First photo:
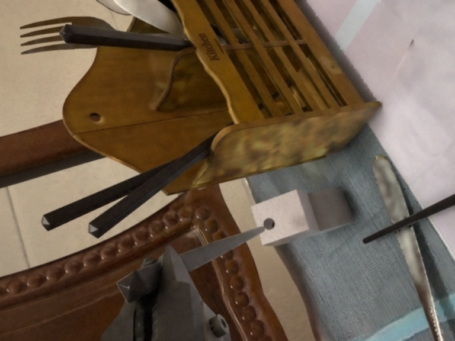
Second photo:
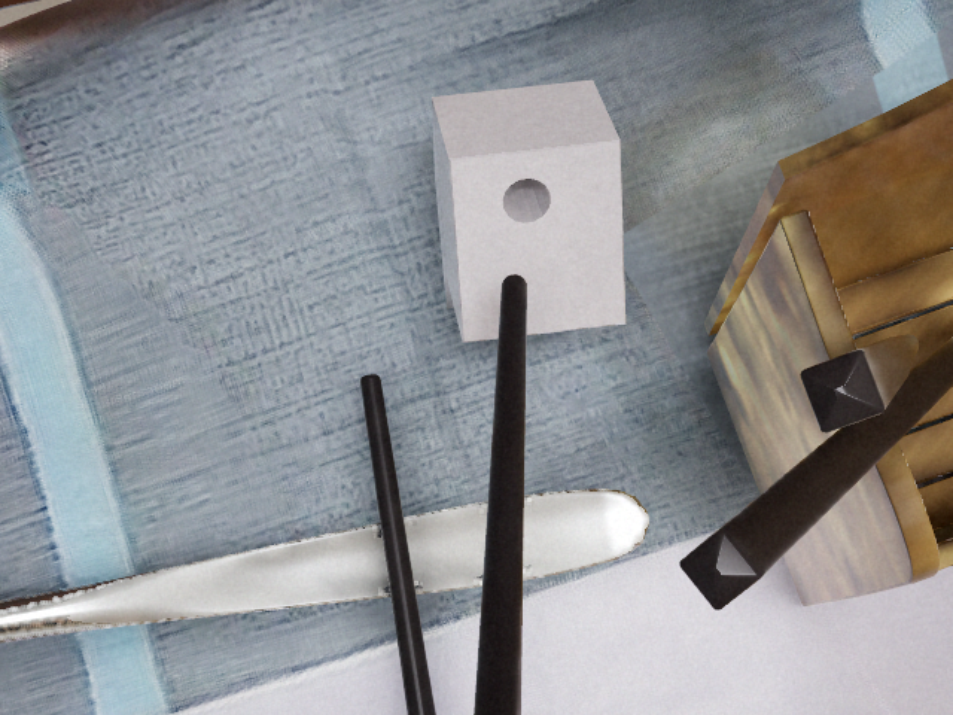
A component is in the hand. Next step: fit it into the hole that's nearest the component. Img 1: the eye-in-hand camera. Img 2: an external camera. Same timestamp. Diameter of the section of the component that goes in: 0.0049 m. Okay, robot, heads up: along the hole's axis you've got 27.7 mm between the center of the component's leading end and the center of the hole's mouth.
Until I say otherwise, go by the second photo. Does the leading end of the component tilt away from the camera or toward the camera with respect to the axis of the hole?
toward
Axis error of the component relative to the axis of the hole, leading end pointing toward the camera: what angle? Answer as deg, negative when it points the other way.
6
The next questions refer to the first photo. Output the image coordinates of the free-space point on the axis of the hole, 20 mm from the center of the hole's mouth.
[260, 222]
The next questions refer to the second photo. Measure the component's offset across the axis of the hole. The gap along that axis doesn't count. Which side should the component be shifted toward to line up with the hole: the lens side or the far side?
the lens side
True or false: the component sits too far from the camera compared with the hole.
True
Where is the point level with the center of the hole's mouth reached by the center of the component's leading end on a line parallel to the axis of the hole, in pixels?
[494, 215]
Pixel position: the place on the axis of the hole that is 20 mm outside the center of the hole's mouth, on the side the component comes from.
[542, 248]
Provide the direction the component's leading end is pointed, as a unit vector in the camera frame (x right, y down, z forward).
[0.04, -0.62, 0.79]
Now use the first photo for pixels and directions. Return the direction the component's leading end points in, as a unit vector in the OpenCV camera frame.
[0.21, 0.04, 0.98]
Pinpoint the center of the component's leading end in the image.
[261, 229]
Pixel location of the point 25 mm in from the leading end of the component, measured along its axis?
[256, 231]
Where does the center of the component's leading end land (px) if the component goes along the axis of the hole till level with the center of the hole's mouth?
[274, 230]
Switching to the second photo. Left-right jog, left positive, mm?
-6.6 mm
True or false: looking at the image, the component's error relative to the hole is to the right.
False
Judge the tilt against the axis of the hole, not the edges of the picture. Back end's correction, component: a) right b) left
a
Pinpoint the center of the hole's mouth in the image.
[526, 200]
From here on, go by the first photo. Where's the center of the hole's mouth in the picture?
[269, 223]
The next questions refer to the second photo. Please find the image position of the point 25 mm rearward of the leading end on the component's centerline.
[511, 370]
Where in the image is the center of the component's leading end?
[514, 282]
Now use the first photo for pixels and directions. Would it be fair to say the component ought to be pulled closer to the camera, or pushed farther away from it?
pushed
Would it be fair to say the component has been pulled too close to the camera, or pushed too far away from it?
pulled
